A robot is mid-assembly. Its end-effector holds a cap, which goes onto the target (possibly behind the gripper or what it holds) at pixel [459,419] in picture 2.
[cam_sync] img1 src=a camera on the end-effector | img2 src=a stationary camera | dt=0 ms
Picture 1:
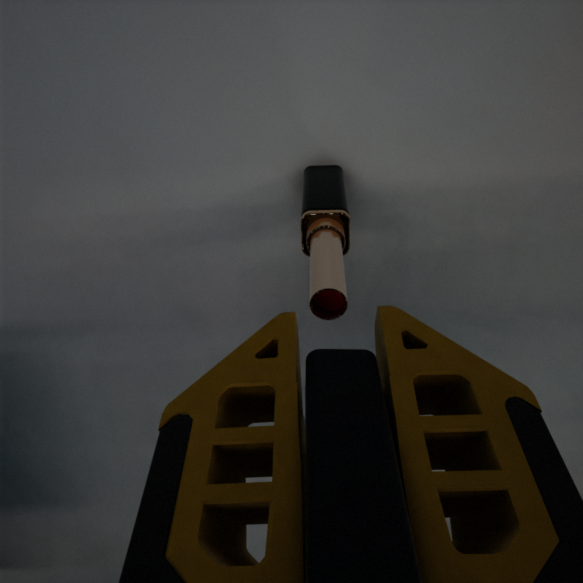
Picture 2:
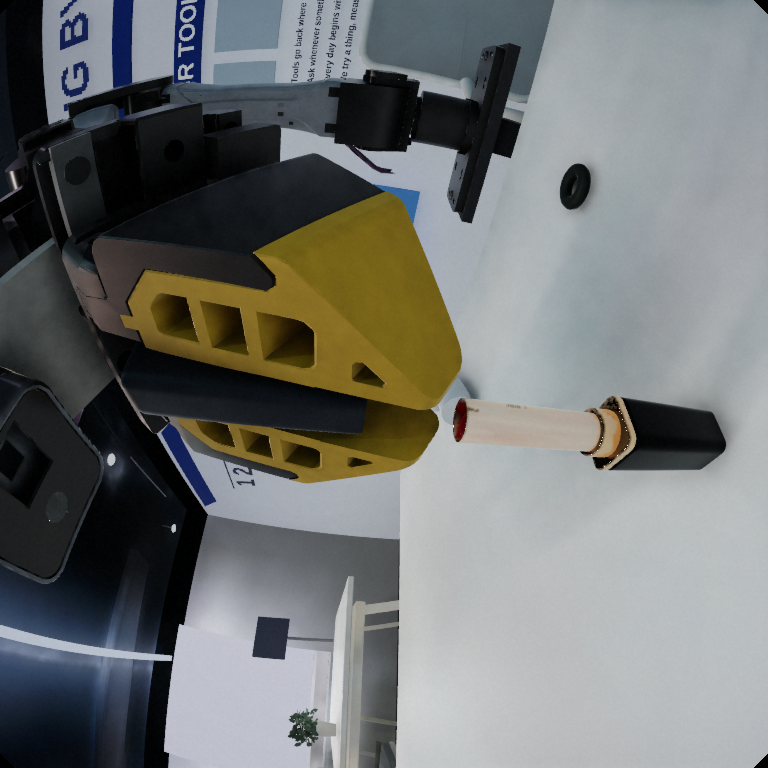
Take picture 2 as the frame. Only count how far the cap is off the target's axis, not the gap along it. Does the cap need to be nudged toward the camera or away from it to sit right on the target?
Toward it
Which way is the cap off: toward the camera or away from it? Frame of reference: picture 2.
Away from the camera, 5.2 mm.
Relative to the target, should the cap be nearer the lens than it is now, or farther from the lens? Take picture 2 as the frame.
Nearer
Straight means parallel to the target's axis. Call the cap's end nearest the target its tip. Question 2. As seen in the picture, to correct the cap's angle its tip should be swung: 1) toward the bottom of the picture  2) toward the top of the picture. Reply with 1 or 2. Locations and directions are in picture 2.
1
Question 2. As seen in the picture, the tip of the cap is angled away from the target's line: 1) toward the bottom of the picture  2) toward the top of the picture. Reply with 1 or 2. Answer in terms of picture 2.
2
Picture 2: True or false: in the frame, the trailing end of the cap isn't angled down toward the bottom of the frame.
False
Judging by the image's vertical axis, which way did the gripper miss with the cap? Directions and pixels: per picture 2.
Up
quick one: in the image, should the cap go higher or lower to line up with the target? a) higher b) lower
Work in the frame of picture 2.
b
